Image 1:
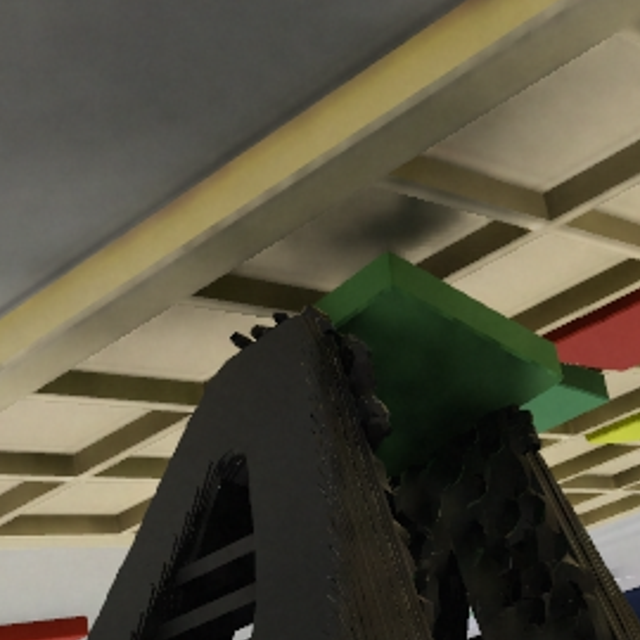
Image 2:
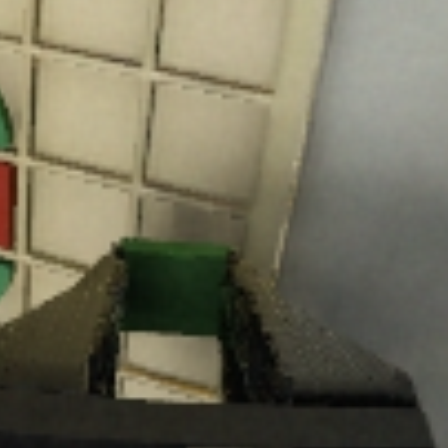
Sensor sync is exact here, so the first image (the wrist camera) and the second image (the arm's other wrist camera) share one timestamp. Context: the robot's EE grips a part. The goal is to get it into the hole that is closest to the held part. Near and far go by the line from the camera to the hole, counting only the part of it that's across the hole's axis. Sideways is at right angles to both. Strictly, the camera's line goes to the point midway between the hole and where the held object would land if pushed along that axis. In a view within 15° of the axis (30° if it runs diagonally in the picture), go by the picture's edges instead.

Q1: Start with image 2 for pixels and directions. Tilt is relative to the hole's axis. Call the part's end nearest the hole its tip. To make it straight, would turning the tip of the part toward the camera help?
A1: No

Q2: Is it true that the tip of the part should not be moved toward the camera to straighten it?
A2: Yes

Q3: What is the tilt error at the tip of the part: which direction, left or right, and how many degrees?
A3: Left, 19°
